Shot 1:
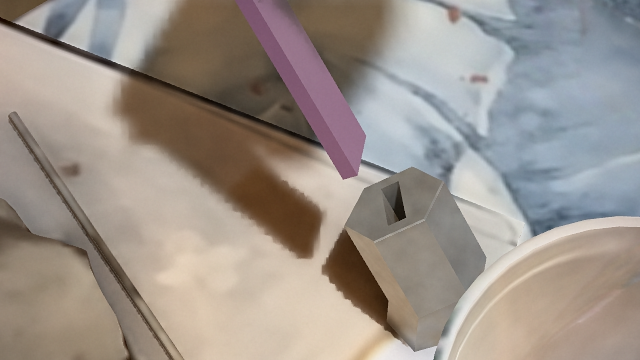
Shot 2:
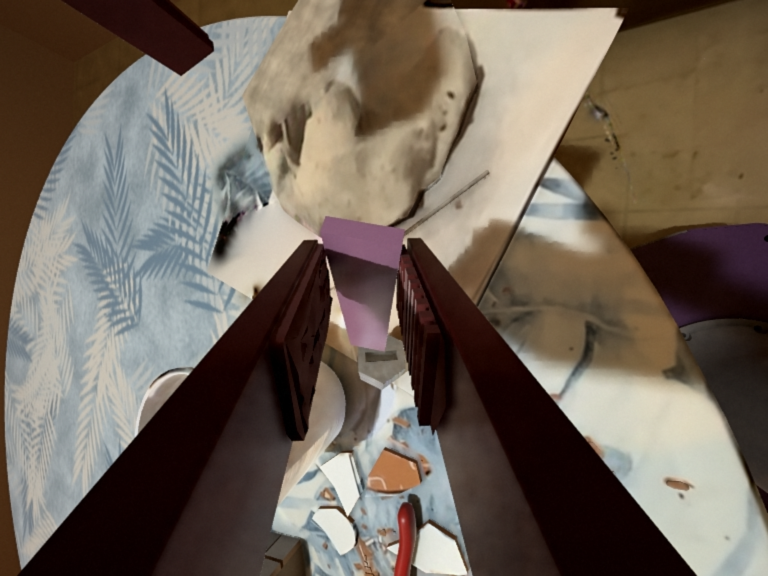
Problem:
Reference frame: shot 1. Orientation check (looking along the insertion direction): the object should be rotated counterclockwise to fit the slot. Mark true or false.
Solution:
True
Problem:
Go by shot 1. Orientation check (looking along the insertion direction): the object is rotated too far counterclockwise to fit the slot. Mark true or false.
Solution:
False
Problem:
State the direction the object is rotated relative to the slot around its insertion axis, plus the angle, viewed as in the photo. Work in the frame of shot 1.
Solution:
clockwise, 14.9°
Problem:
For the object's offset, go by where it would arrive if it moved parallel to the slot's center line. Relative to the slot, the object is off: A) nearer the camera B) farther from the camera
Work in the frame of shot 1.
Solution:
A
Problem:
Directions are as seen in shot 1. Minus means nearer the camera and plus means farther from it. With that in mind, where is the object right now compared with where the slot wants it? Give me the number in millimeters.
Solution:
-7.3 mm
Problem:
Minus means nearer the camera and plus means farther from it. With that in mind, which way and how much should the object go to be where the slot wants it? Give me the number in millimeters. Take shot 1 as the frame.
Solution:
+7.3 mm
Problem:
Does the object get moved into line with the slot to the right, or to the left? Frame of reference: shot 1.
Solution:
right
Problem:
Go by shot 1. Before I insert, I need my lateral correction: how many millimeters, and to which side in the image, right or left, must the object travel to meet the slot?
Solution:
3.2 mm, right
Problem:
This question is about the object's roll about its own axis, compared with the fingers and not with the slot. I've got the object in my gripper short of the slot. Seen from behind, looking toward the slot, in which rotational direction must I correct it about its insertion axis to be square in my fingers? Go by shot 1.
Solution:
Counter-clockwise
